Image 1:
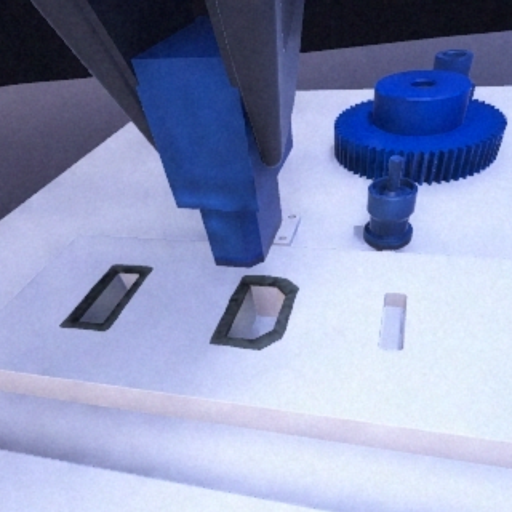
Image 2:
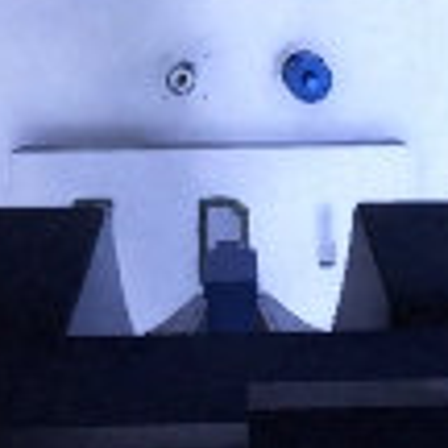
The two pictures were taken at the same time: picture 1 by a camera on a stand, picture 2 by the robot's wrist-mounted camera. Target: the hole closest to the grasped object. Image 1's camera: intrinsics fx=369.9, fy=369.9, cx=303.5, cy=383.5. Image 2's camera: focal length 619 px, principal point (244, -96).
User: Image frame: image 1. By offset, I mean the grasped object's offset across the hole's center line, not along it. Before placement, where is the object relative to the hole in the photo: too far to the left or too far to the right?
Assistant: It's too far to the right.

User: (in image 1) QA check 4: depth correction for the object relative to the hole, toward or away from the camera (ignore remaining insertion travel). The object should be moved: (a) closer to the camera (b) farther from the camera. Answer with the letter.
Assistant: b
